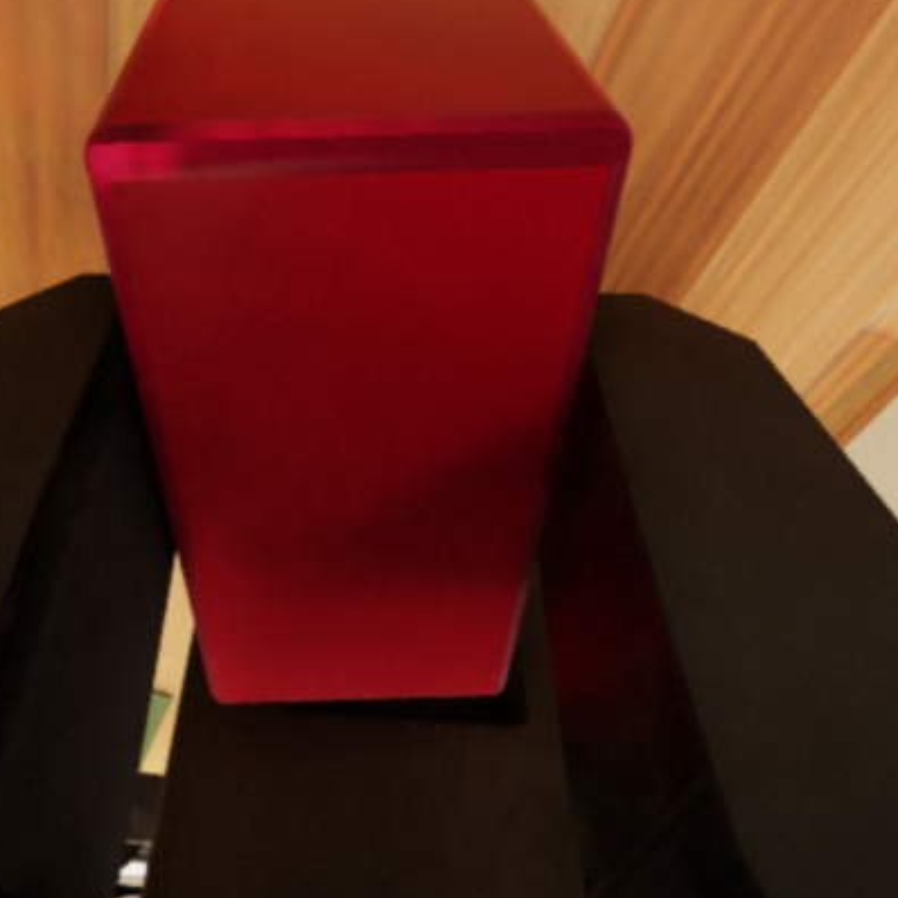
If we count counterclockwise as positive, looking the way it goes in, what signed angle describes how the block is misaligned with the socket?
5°
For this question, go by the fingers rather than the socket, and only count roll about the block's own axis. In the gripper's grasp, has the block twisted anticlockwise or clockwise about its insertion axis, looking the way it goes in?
Anticlockwise
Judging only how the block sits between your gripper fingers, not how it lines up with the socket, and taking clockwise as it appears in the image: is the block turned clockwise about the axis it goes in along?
No
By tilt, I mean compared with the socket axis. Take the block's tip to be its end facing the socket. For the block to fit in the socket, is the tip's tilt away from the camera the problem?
No
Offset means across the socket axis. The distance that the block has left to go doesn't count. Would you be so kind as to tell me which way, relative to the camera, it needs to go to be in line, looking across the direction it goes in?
Away from the camera
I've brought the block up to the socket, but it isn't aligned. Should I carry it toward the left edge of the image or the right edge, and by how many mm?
The right edge, 6 mm
